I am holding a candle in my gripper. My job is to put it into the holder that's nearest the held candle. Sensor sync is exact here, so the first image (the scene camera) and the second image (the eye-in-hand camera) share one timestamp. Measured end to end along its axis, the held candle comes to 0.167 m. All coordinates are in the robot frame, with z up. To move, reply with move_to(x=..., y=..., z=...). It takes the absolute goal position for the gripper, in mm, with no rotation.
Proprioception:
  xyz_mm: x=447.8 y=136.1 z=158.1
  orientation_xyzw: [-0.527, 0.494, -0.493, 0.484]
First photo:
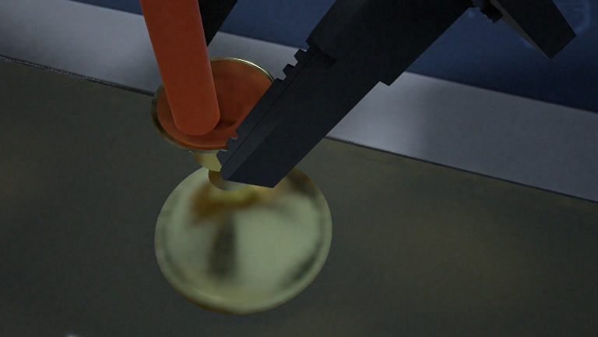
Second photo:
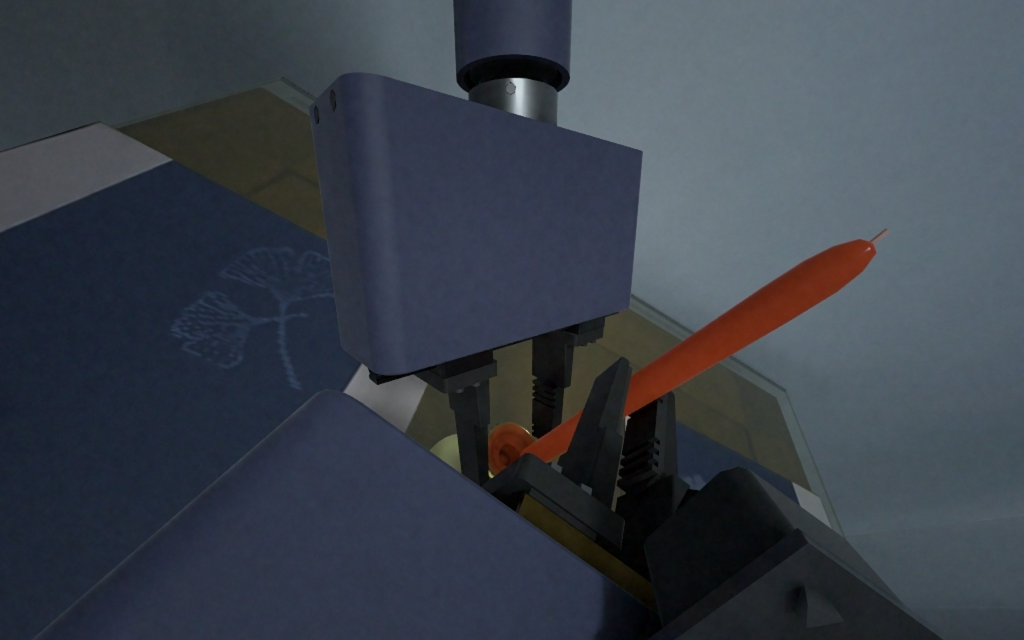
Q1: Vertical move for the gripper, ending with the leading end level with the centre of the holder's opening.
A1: move_to(x=447.8, y=136.1, z=156.8)

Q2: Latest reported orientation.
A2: [-0.527, 0.494, -0.493, 0.484]
